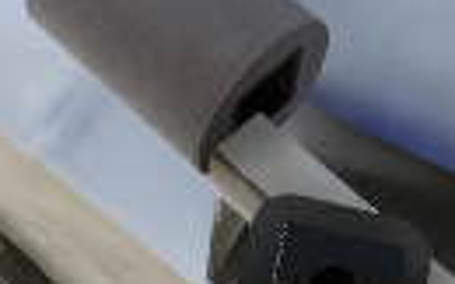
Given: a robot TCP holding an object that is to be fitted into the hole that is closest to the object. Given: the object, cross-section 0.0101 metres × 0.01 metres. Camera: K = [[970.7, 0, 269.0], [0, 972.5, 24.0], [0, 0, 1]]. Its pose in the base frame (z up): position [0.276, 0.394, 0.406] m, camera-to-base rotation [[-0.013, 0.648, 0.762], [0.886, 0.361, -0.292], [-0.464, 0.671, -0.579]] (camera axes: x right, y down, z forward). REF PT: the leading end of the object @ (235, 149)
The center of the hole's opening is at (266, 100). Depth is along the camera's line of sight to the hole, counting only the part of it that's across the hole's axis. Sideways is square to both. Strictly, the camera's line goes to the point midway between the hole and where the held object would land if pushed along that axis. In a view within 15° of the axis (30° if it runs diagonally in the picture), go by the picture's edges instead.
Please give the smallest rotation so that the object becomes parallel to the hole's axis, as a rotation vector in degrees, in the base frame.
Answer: [-1, 0, 0]
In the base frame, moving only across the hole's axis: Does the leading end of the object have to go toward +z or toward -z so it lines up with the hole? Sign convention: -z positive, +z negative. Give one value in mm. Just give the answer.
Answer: 6.1
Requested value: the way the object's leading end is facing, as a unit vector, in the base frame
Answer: [-0.07, -0.96, -0.27]
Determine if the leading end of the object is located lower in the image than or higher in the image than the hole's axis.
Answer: lower
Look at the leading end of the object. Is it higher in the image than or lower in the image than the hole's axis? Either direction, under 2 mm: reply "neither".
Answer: lower
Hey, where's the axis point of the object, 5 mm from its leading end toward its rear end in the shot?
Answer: (260, 172)
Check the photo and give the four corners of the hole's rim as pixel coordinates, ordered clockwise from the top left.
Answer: (239, 102), (296, 53), (289, 98), (236, 145)
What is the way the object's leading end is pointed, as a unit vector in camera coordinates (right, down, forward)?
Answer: [-0.72, -0.58, 0.38]
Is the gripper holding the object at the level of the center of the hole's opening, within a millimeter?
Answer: yes
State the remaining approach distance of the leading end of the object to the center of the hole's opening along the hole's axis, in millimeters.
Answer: 0.4 mm
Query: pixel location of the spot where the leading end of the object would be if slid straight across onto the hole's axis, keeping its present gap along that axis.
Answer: (268, 101)
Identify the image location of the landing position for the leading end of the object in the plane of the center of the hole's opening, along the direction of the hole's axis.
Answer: (232, 147)
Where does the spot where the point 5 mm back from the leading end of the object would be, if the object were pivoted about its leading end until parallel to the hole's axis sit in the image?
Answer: (260, 171)
